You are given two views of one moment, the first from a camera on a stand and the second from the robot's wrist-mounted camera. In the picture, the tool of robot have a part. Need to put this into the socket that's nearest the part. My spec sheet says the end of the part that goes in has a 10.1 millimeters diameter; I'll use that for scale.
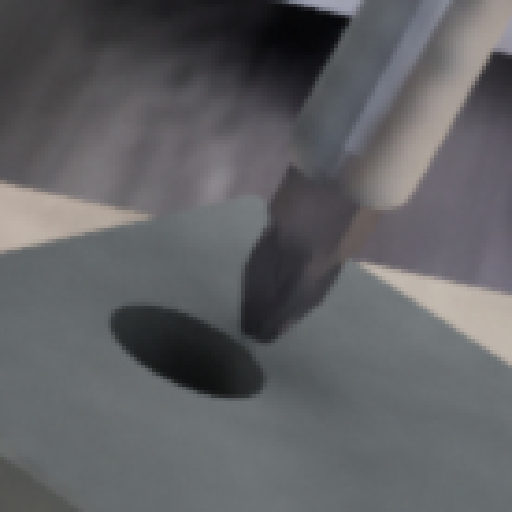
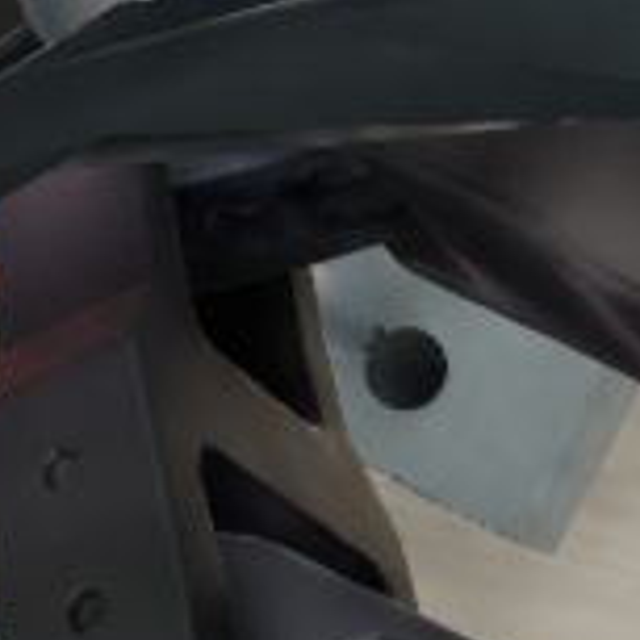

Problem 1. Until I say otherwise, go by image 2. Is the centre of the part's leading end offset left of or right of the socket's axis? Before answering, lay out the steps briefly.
Leading end at [374, 338], socket at [405, 368]
Gap along the axis ≈ 1.3 mm
Pushed straight in, it lands at [376, 340]
Its miss has a component of 29.1 px left
Scale that way ≈ 6.89 px/mm
Offset = 29.1 / 6.89 = 4.2 mm
So: Left
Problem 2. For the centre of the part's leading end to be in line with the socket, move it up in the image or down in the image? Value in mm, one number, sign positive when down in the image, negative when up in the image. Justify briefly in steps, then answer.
Leading end at [374, 338], socket at [405, 368]
Gap along the axis ≈ 1.3 mm
Pushed straight in, it lands at [376, 340]
Its miss has a component of 30.2 px up in the image
Scale that way ≈ 6.95 px/mm
Offset = 30.2 / 6.95 = 4.3 mm
So: +4.3
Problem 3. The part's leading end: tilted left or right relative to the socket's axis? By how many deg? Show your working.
Leading end at [374, 338]
10 mm back along its center line: [351, 326]
If it were straight, that would be at [357, 327]
The difference has a component of 6.4 px left
At about 7.1 px/mm, that's 6.4 / 7.1 = 0.9 mm
Its rear end leans asin(0.9 / 10) = 5° that way, so its leading end points right
So: Right, 5°
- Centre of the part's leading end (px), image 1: [255, 335]
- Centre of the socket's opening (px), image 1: [188, 350]
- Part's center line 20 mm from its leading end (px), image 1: [381, 107]
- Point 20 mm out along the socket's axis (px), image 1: [314, 121]
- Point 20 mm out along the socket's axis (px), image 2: [373, 347]
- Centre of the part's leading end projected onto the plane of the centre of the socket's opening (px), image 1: [247, 349]
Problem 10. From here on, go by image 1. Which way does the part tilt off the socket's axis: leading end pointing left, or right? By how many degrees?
0°
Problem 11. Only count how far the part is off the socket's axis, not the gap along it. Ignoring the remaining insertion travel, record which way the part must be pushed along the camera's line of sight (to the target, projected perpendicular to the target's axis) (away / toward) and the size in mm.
Toward, 4.8 mm
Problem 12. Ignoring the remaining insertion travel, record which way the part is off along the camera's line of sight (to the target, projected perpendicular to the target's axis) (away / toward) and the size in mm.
Away, 4.8 mm
